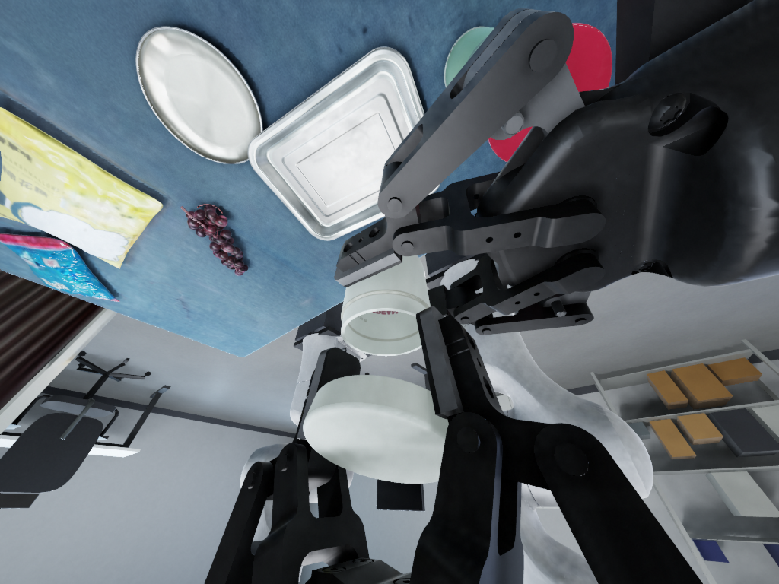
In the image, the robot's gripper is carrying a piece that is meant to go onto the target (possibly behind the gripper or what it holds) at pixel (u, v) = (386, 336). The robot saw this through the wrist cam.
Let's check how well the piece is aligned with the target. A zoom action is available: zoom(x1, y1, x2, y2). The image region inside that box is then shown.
zoom(250, 280, 530, 560)
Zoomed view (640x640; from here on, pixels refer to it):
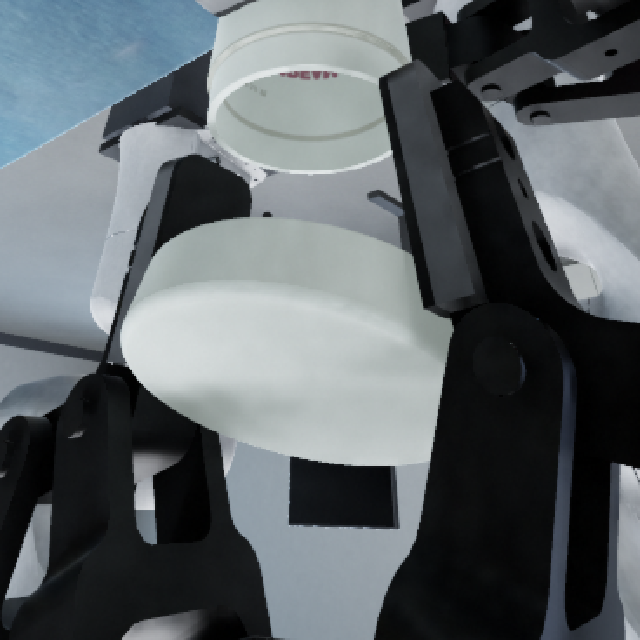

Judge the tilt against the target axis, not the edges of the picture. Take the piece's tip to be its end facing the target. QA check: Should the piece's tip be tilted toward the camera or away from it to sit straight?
The tip should be tilted 13° toward the camera.

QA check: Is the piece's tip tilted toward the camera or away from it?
The tip is tilted 13° away from the camera.

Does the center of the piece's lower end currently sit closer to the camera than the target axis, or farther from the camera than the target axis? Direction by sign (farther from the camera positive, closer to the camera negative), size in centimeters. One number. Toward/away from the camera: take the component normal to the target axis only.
-0.8

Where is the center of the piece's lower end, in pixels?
(308, 321)

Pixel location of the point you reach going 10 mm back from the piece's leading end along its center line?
(296, 391)

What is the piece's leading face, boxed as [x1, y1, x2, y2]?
[147, 216, 481, 397]

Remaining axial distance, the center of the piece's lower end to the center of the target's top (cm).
4.0 cm

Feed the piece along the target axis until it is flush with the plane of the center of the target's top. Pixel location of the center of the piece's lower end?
(311, 108)
